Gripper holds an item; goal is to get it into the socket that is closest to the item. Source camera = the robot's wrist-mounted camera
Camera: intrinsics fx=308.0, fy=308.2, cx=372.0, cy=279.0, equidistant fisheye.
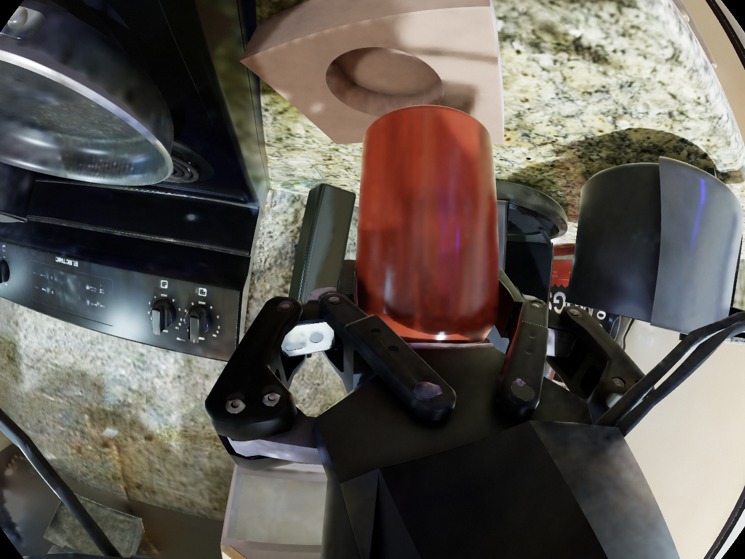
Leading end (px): x=427, y=138
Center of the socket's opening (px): x=384, y=87
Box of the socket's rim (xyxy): [325, 47, 443, 118]
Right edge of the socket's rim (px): x=442, y=97
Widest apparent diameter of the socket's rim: 119 px
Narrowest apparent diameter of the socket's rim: 69 px
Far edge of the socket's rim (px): x=382, y=117
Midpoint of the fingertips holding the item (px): x=421, y=273
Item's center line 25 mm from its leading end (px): x=427, y=178
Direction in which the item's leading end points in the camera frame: [0.04, -1.00, 0.08]
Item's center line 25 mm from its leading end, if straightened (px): x=421, y=178
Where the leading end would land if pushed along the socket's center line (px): x=433, y=89
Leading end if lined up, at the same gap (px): x=374, y=135
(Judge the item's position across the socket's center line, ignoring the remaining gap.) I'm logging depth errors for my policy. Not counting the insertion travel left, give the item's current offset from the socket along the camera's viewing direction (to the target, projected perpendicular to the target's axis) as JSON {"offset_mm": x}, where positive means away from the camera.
{"offset_mm": -6.4}
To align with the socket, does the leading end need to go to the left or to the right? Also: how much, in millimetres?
30.2 mm left
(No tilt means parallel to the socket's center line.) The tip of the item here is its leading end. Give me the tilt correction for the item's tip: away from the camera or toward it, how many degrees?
Toward the camera, 3°
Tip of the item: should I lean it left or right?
Right.
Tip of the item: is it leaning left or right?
Left.
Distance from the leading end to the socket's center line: 30.9 mm
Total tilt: 8°
